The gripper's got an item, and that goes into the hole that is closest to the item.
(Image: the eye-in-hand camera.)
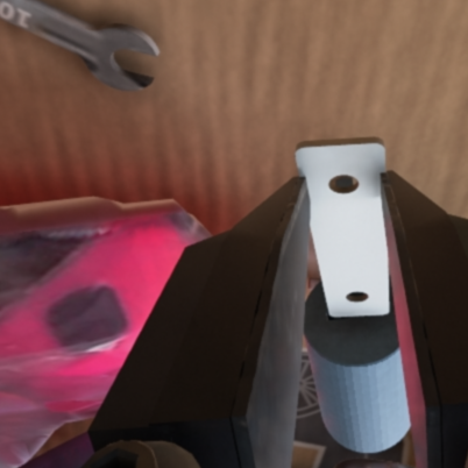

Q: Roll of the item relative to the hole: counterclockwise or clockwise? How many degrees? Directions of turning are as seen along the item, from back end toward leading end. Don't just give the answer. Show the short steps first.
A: Across its leading end, its midline runs from [330, 314] to [388, 311]
Matched to the hole, that would run from [330, 316] to [388, 309]
So it's rolled about 4° clockwise
Final answer: 4° clockwise
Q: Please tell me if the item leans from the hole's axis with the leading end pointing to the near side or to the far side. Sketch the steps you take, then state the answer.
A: If it were straight, the item would be seen about 35° from end-on
It's seen about 25° from end-on
Its back end leans 35 - 25 = 10° to the near side, so its leading end points to the far side
Final answer: far side
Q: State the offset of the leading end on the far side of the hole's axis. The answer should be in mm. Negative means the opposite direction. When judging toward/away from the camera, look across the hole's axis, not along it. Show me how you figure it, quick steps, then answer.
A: Leading end at [359, 313], hole at [357, 311]
Gap along the axis ≈ 7.9 mm
Pushed straight in, it lands at [361, 330]
Its miss has a component of 19.0 px to the near side
Scale that way ≈ 3.13 px/mm
Offset = 19.0 / 3.13 = 6.1 mm
Final answer: -6.1
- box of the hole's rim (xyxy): [326, 302, 389, 320]
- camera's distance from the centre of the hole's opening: 15.6 cm
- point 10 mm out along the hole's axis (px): [355, 289]
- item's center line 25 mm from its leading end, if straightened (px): [352, 250]
